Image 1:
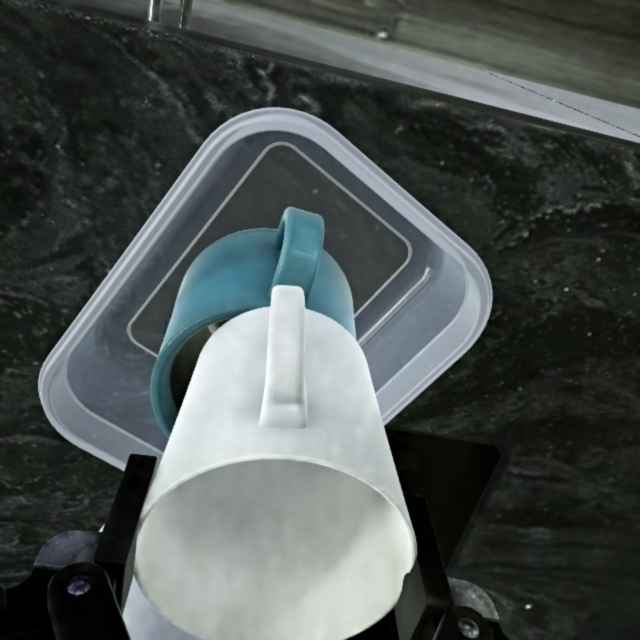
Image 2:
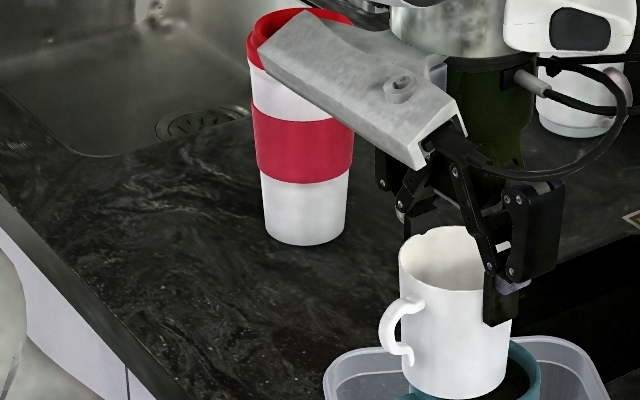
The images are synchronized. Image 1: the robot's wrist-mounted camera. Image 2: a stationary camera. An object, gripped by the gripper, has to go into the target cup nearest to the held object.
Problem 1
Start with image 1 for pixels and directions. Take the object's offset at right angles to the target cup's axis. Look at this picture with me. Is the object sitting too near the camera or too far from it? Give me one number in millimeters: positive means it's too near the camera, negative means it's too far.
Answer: +10 mm
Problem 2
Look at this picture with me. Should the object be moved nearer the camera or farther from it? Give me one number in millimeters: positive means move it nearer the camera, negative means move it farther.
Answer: -10 mm
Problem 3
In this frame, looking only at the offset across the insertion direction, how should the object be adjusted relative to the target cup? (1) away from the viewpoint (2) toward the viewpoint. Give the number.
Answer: 1
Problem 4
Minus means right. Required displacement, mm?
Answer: 9 mm
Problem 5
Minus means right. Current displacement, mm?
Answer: -9 mm
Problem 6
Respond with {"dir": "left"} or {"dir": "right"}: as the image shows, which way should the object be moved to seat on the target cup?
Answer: {"dir": "left"}
